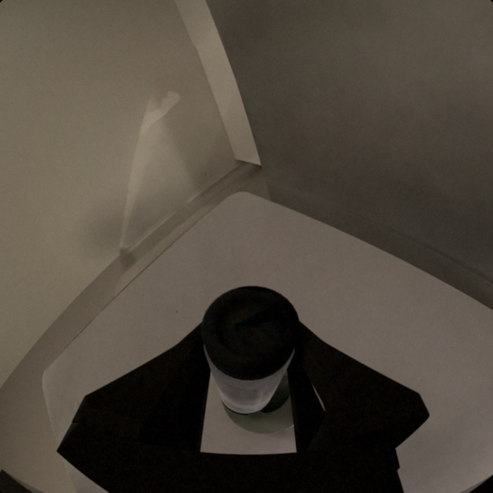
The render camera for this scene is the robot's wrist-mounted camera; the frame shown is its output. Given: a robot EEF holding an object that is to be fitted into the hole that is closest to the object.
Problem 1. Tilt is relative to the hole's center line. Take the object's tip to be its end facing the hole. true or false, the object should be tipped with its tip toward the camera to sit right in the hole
true
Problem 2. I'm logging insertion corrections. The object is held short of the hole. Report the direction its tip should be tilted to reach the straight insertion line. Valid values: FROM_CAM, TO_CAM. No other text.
TO_CAM
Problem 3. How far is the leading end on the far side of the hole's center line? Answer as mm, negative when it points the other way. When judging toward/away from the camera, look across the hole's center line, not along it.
10.8
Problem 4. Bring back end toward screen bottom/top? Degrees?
Toward screen bottom, 10°
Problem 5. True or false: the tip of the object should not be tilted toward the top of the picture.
False
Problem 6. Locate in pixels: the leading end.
(245, 391)
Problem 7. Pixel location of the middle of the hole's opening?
(264, 388)
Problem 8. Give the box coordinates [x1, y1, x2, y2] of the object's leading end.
[219, 367, 271, 415]
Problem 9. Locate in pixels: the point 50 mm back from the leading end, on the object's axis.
(243, 377)
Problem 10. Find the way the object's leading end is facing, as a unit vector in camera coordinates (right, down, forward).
[0.02, 0.71, 0.71]
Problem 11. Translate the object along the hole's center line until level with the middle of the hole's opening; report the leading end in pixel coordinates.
(249, 392)
